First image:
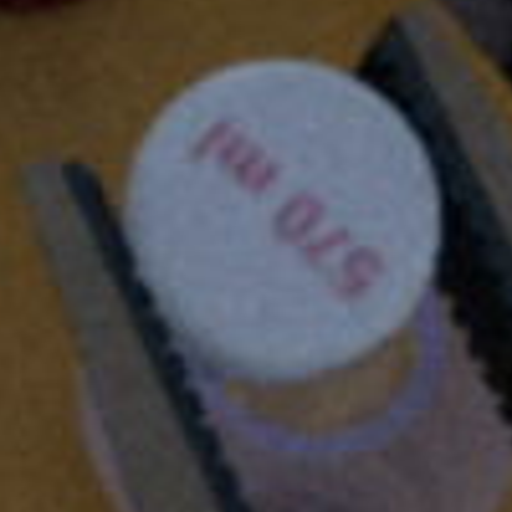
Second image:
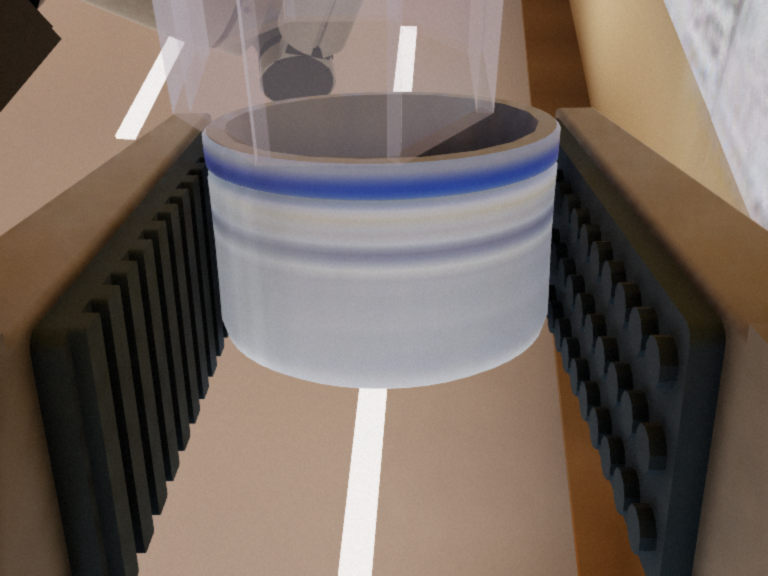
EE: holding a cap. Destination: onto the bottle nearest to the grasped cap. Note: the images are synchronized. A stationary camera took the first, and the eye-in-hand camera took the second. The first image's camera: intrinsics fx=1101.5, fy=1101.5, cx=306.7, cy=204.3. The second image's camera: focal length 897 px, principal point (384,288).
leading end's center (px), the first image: (264,242)
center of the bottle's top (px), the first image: (308,285)
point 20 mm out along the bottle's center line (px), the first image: (312,207)
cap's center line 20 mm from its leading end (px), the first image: (287,210)
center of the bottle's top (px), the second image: (337,81)
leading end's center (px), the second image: (381,121)
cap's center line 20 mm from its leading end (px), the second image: (384,313)
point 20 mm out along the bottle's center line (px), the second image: (345,259)
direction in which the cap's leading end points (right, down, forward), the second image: [-0.02, -0.93, -0.37]
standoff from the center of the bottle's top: 6.9 mm
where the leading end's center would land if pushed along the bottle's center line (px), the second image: (380,55)
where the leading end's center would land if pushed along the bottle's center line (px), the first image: (264,266)
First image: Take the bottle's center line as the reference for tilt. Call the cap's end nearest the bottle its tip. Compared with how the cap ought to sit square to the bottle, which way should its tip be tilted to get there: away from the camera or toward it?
Toward it
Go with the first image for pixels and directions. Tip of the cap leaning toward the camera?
No
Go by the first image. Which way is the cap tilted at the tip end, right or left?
Left
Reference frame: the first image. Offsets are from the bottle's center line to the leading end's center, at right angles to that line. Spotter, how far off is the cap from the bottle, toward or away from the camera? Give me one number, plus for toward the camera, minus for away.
-2.5 mm
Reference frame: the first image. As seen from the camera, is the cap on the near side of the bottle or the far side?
far
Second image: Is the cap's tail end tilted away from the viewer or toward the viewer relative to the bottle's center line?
toward
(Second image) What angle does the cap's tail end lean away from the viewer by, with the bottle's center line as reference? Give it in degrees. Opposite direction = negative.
-19
